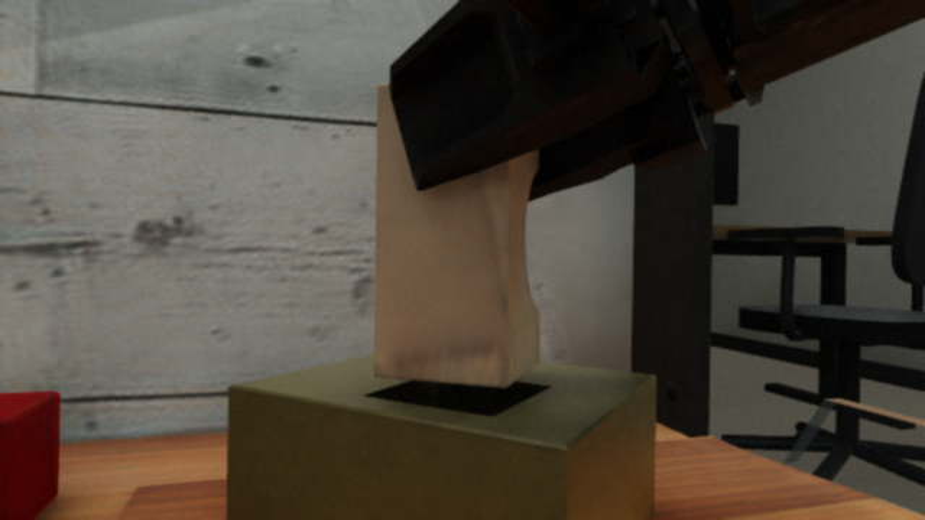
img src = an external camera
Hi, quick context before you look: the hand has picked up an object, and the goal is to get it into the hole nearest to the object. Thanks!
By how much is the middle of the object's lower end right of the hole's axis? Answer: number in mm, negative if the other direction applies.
+0.1
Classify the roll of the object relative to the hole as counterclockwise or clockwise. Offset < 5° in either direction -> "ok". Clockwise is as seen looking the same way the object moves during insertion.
counterclockwise
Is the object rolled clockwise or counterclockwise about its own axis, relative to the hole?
counterclockwise
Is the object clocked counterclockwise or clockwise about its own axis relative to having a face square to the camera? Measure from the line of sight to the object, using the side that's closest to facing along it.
clockwise
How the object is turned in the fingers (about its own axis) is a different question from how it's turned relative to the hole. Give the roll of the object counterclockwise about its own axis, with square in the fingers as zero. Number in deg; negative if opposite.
+9
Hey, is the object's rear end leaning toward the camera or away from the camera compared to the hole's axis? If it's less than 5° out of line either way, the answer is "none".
none
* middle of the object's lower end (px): [462, 370]
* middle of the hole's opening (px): [461, 390]
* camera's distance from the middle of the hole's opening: 13.5 cm
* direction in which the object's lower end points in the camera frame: [-0.01, 1.00, 0.00]
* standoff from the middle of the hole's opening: 4.6 mm
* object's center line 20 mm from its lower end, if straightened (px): [464, 282]
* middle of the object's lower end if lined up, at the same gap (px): [461, 370]
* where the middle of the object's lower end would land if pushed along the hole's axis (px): [462, 390]
